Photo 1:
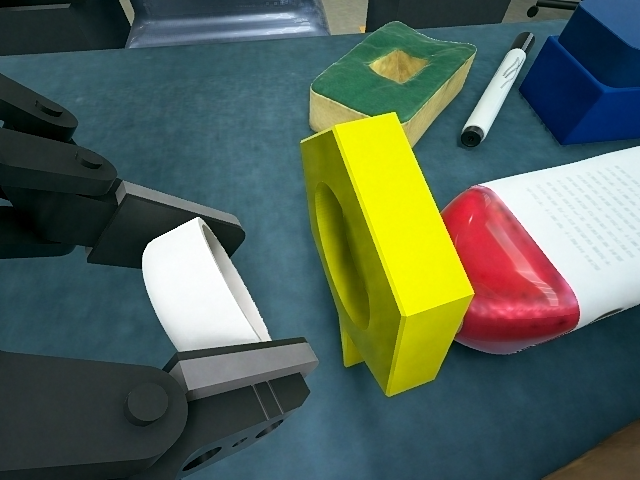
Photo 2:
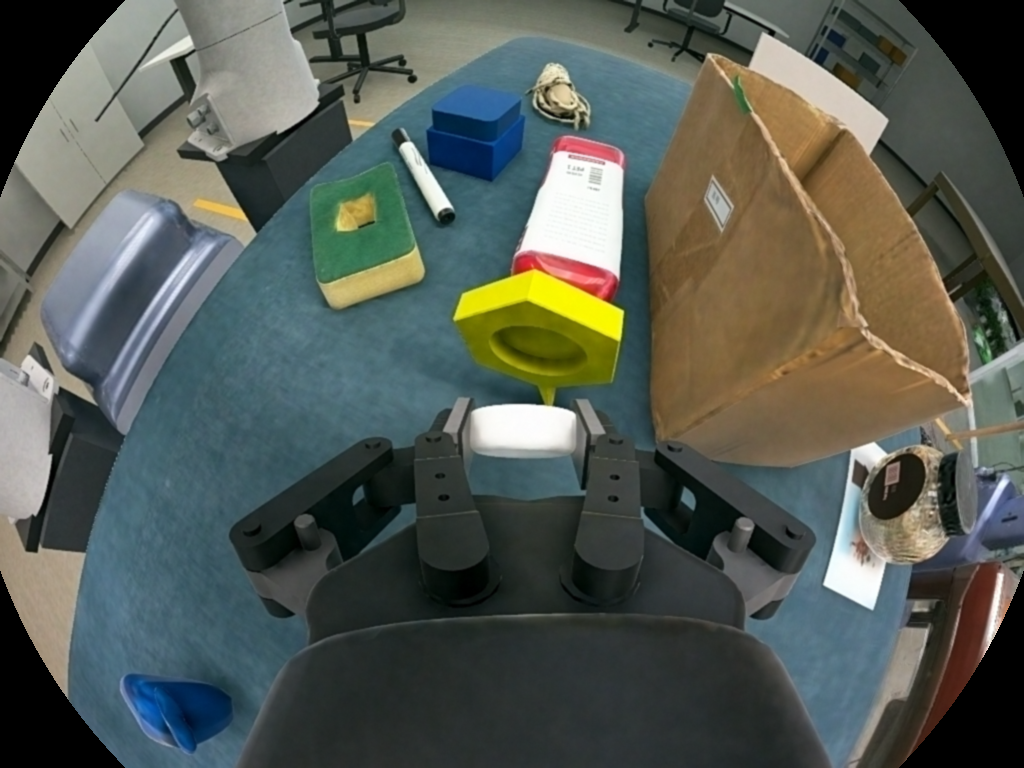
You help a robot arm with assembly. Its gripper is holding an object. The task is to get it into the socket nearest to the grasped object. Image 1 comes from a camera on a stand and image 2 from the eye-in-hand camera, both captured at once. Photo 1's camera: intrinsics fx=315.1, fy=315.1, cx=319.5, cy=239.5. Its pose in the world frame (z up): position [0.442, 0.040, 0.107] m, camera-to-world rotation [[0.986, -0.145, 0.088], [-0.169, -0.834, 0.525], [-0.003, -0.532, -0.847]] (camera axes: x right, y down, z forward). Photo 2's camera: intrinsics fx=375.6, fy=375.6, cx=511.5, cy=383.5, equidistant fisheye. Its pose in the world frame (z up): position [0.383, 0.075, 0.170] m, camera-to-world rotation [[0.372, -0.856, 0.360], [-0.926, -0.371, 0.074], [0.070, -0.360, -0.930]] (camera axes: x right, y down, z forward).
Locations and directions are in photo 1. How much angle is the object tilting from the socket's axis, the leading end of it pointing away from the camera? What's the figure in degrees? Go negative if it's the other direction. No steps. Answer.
1
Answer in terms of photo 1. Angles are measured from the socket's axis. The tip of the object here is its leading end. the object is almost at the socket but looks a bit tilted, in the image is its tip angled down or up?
its tip is angled up.
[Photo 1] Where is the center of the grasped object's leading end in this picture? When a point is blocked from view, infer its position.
[238, 286]
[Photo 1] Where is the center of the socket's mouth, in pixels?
[338, 256]
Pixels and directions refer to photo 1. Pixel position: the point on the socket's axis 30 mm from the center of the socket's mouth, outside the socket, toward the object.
[231, 287]
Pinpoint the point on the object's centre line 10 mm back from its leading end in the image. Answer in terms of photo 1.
[203, 305]
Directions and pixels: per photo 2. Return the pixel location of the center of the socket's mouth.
[537, 353]
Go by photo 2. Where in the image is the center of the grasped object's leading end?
[523, 416]
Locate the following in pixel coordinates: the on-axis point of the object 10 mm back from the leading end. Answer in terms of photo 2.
[523, 441]
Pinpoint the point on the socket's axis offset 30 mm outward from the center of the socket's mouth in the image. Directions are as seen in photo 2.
[522, 420]
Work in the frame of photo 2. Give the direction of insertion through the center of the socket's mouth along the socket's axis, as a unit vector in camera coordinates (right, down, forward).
[0.23, -0.90, 0.37]
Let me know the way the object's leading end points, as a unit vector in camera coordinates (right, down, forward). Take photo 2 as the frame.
[0.03, -0.96, 0.28]
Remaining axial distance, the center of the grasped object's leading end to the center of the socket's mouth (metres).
0.028 m
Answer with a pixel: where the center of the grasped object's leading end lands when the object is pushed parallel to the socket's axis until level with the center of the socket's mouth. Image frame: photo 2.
[538, 353]
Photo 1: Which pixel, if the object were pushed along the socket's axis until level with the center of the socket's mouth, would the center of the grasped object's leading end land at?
[338, 256]
